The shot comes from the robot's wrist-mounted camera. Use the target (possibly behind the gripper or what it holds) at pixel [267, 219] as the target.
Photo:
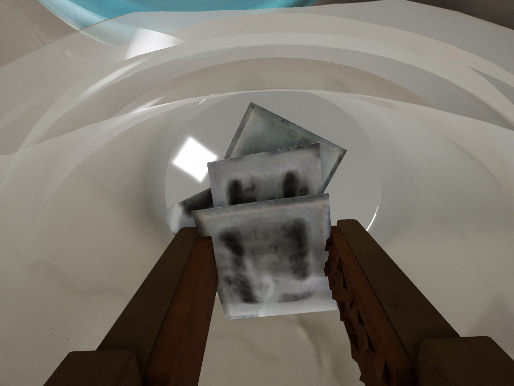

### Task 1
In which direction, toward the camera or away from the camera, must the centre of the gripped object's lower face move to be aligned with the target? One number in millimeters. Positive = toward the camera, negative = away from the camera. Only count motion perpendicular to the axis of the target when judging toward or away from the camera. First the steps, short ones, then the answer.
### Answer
Leading end at (270, 259), target at (267, 219)
Gap along the axis ≈ 6.7 mm
Pushed straight on, it lands at (269, 244)
Its miss has a component of 24.8 px away from the camera
Scale that way ≈ 3.81 px/mm
Offset = 24.8 / 3.81 = 6.5 mm
So: 6.5

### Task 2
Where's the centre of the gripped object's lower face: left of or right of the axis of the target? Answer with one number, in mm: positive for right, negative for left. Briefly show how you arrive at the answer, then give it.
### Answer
Leading end at (270, 259), target at (267, 219)
Gap along the axis ≈ 6.7 mm
Pushed straight on, it lands at (269, 244)
Its miss has a component of 1.4 px right
Scale that way ≈ 4.2 px/mm
Offset = 1.4 / 4.2 = 0.3 mm
So: 0.3

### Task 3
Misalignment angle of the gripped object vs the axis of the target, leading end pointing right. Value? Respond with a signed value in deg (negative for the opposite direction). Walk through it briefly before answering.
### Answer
Leading end at (270, 259)
10 mm back along its center line: (272, 292)
If it were straight, that would be at (271, 286)
The difference has a component of 0.8 px right
At about 5.25 px/mm, that's 0.8 / 5.25 = 0.2 mm
Its back end leans asin(0.2 / 10) = 1° that way, so its leading end points left
So: -1

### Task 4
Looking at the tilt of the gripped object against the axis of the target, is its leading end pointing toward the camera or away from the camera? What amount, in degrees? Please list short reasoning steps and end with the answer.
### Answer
If it were straight, the gripped object would be seen about 31° from end-on
It's seen about 39° from end-on
Its back end leans 39 - 31 = 8° away from the camera, so its leading end points toward the camera
So: Toward, 8°
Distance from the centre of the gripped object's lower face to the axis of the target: 6.5 mm
